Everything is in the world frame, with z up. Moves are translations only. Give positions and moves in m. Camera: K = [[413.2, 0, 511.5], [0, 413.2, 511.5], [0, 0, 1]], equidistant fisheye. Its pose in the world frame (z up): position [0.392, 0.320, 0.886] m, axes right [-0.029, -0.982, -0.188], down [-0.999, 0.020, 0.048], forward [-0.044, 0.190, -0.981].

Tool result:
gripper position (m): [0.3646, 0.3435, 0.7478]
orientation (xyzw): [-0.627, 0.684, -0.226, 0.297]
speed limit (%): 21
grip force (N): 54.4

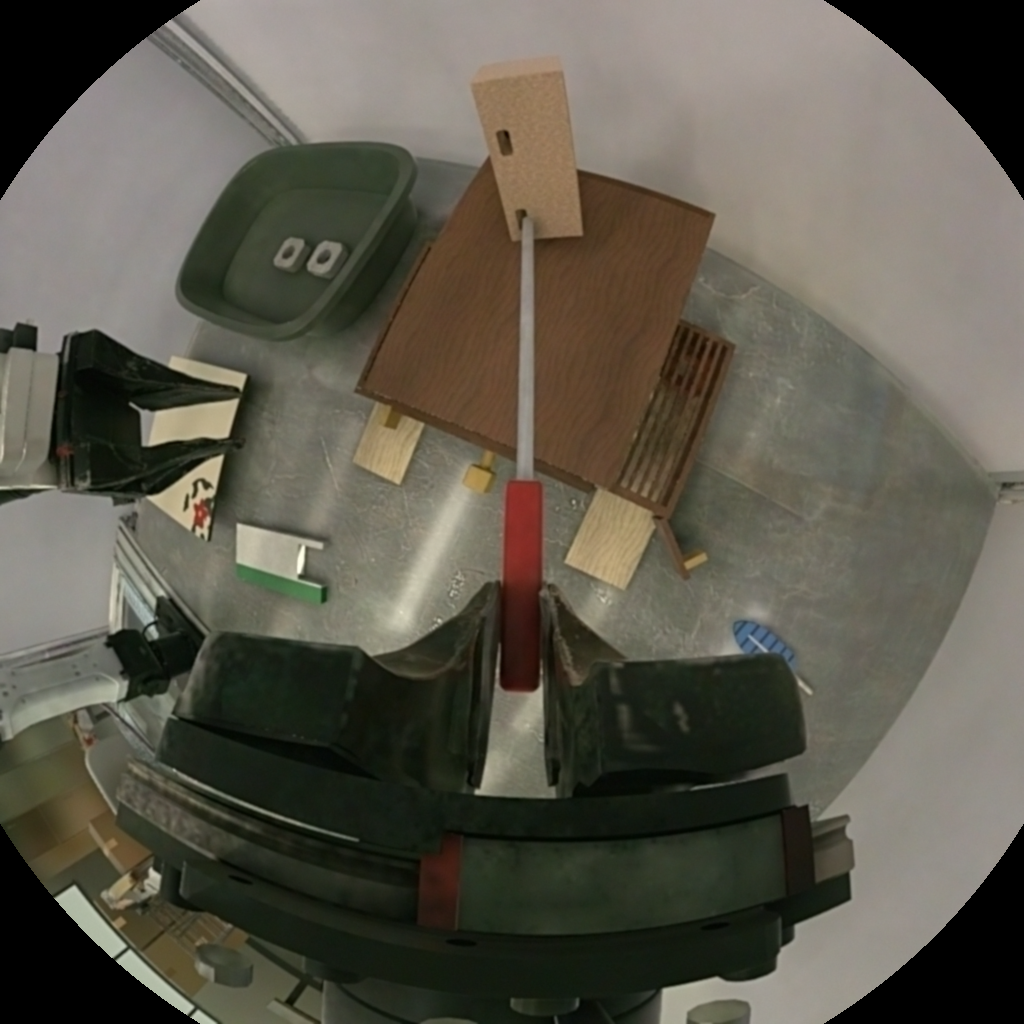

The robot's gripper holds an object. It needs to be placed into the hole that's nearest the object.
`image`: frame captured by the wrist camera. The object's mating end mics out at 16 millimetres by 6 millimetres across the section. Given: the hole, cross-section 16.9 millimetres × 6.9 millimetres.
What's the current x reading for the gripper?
0.3646 m
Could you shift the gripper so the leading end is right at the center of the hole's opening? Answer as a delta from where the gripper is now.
[0.0058, 0.0029, 0.0007]
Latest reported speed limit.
21%
